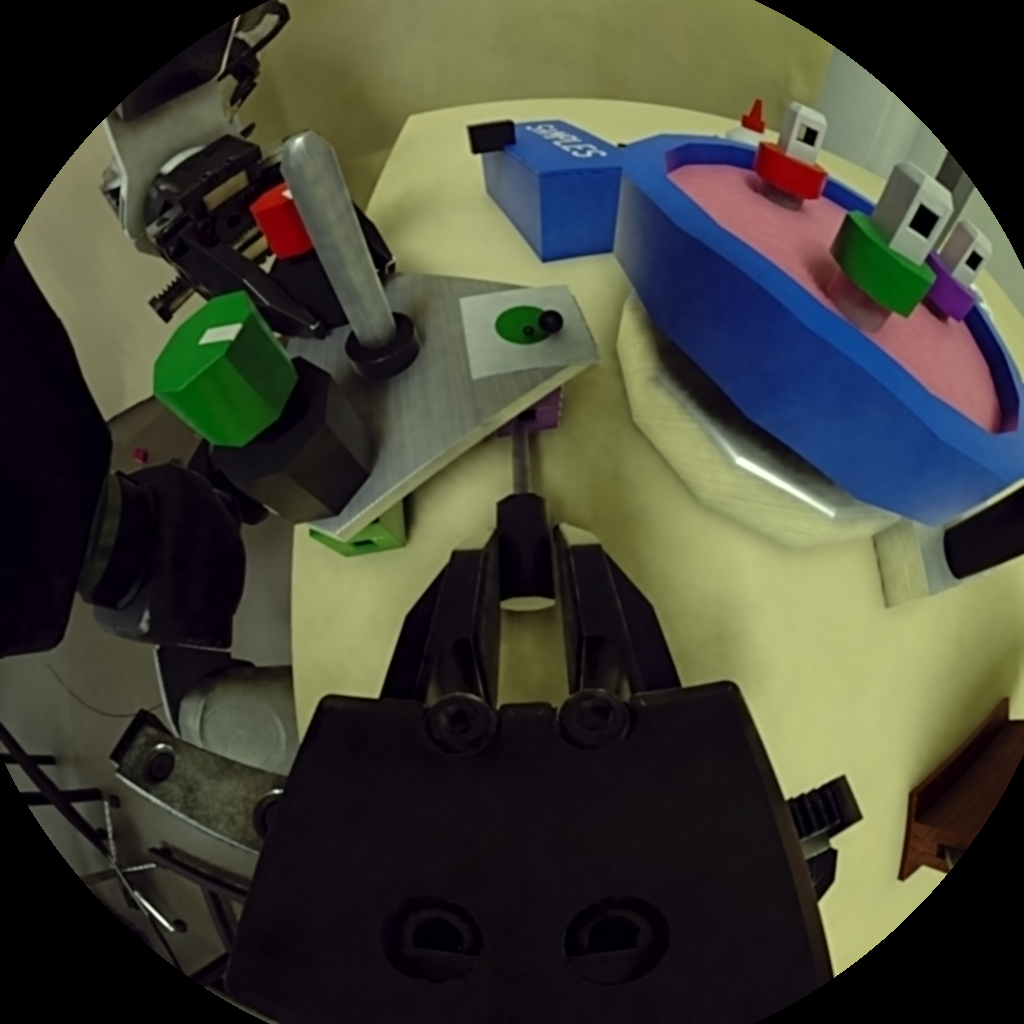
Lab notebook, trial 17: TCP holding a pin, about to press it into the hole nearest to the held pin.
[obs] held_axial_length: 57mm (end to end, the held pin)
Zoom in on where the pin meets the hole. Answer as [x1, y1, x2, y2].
[450, 380, 590, 520]
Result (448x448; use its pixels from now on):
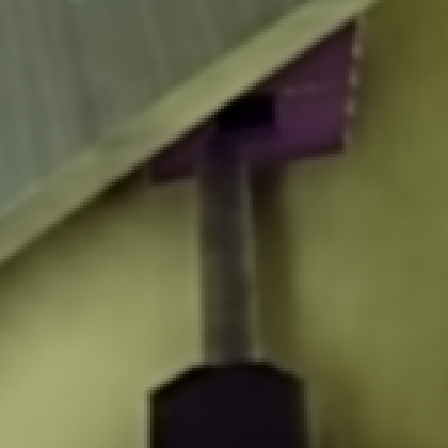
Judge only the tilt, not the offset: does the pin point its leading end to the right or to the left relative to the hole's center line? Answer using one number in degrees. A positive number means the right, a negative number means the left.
7.2
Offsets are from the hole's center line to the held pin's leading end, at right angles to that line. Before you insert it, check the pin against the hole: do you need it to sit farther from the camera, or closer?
Farther
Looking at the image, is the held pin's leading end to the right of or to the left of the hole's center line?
Left
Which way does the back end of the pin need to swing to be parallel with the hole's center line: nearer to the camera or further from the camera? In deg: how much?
7.2° further
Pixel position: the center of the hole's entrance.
(247, 116)
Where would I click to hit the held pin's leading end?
(219, 136)
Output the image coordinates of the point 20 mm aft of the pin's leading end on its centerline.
(227, 308)
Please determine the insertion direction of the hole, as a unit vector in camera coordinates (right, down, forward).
[-0.17, -0.92, 0.35]
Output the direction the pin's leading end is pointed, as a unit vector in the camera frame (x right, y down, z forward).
[-0.03, -0.89, 0.45]
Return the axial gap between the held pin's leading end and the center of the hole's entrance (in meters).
0.0038
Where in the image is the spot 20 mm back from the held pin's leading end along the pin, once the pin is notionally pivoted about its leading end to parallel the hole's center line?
(258, 316)
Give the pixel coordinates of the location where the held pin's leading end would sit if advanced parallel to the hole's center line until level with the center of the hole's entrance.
(212, 104)
